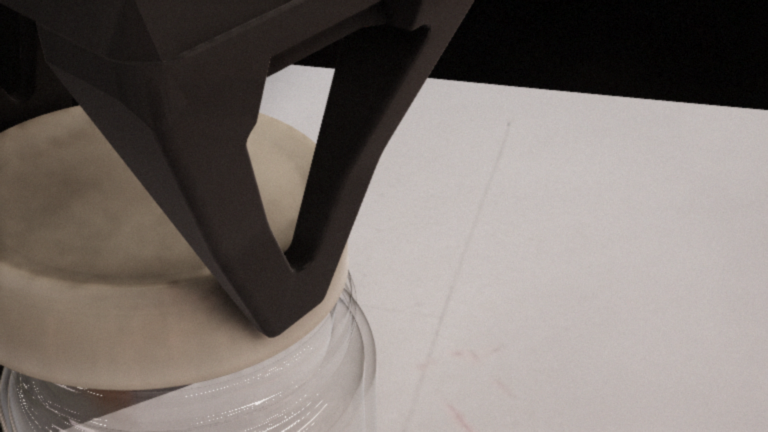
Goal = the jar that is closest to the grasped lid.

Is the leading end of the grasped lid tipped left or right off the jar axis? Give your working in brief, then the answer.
Leading end at [155, 255]
10 mm back along its center line: [152, 217]
If it were straight, that would be at [149, 216]
The difference has a component of 3.2 px right
At about 4.89 px/mm, that's 3.2 / 4.89 = 0.7 mm
Its top leans asin(0.7 / 10) = 4° that way, so its leading end points left
Final answer: left
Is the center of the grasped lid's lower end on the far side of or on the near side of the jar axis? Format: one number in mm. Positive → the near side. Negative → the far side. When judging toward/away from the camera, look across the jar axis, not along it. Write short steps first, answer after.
Leading end at [155, 255], jar at [183, 284]
Gap along the axis ≈ 5.6 mm
Pushed straight on, it lands at [158, 277]
Its miss has a component of 11.5 px to the far side
Scale that way ≈ 2.53 px/mm
Offset = 11.5 / 2.53 = 4.5 mm
Final answer: -4.5
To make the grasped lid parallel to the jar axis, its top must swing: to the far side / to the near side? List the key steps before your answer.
Leading end at [155, 255]
10 mm back along its center line: [152, 217]
If it were straight, that would be at [149, 216]
The difference has a component of 1.1 px to the near side
At about 2.33 px/mm, that's 1.1 / 2.33 = 0.5 mm
Its top leans asin(0.5 / 10) = 3° that way, so its leading end points to the far side
Final answer: far side
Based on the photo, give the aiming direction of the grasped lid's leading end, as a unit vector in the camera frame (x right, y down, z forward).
[-0.08, 0.84, 0.53]
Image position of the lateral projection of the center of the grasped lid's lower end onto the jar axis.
[180, 263]
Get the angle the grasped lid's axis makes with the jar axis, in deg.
5
